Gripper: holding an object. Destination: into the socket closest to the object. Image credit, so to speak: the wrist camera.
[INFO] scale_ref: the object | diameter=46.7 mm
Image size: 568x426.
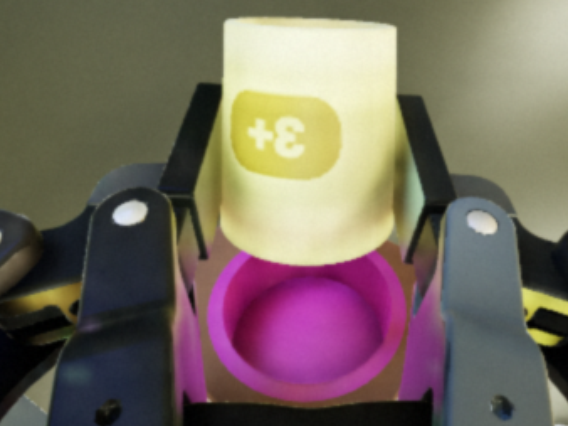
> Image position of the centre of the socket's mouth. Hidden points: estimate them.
[308, 297]
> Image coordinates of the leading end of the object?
[308, 212]
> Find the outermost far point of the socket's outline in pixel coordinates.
[308, 236]
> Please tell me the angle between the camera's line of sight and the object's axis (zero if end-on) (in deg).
60
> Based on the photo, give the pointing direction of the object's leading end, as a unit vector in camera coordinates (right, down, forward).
[-0.04, 0.92, 0.40]
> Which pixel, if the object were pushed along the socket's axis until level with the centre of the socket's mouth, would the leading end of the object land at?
[308, 277]
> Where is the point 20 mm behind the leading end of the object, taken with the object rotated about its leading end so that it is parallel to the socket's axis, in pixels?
[307, 152]
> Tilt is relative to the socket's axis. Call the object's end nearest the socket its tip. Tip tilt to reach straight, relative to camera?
13° away from the camera.
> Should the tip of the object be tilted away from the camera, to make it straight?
Yes
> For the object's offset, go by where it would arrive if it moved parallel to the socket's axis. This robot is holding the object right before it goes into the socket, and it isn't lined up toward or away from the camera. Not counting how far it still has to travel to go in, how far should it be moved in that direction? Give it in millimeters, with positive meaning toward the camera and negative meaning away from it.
+7.5 mm
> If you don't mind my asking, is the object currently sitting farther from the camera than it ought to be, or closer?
farther
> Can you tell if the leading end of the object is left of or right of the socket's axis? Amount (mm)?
0.1 mm right
